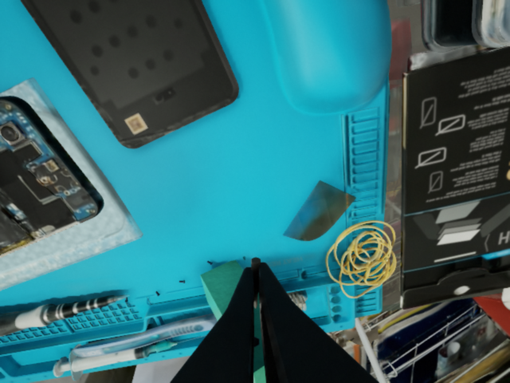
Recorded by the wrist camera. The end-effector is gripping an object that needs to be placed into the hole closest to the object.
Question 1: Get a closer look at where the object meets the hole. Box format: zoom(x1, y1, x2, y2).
zoom(180, 223, 340, 383)
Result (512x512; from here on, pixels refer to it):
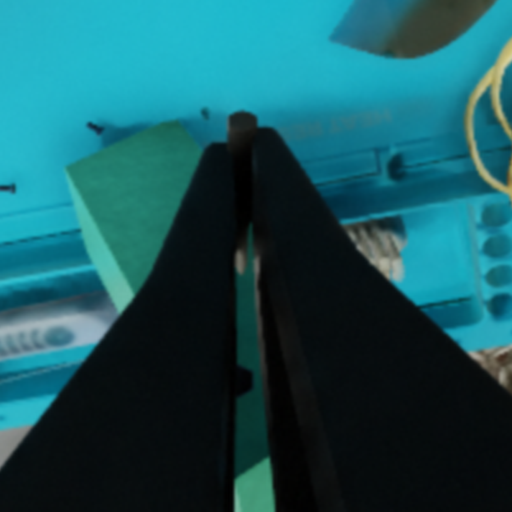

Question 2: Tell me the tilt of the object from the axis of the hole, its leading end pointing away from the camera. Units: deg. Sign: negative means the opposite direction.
1

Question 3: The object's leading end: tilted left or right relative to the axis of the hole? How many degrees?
7 degrees left

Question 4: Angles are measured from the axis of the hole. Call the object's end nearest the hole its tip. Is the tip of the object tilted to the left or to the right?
The tip is tilted to the left.

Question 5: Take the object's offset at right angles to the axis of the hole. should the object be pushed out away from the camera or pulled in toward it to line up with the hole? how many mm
pushed out away from the camera, 7 mm

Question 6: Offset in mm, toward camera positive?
7 mm
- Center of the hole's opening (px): (238, 380)
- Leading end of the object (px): (241, 271)
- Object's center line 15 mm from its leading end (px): (241, 193)
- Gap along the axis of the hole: 33 mm
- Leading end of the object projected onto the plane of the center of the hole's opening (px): (265, 416)
